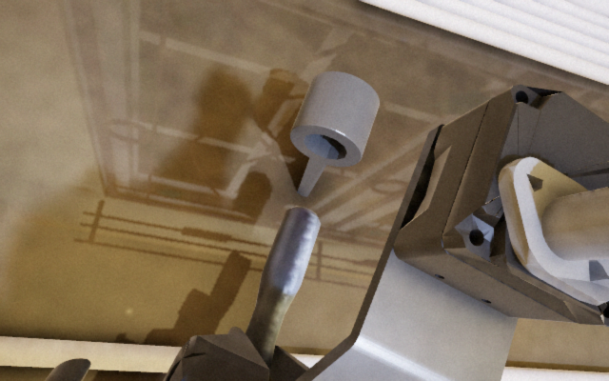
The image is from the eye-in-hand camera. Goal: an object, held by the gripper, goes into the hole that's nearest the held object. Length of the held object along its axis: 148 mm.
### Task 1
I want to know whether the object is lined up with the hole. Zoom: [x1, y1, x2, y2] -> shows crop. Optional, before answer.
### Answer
[200, 51, 530, 381]
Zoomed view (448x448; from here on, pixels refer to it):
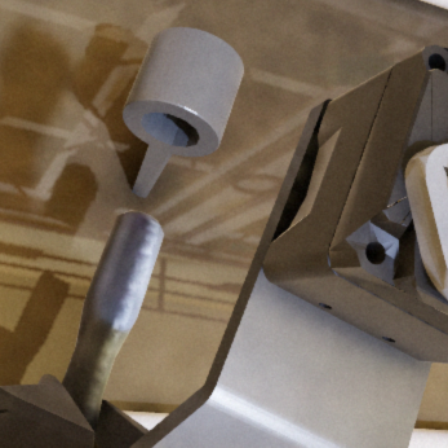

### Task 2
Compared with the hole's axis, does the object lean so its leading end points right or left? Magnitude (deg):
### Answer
Left, 1 deg

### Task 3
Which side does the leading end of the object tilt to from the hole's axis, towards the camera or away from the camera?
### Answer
Away
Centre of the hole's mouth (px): (170, 130)
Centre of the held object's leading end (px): (140, 221)
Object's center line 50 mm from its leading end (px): (91, 367)
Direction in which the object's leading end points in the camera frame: [0.28, -0.79, 0.55]
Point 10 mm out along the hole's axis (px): (160, 155)
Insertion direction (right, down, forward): [0.33, -0.87, 0.37]
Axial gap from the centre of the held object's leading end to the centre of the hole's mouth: 33.4 mm
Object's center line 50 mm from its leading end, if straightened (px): (85, 372)
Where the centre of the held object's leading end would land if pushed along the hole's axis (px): (173, 135)
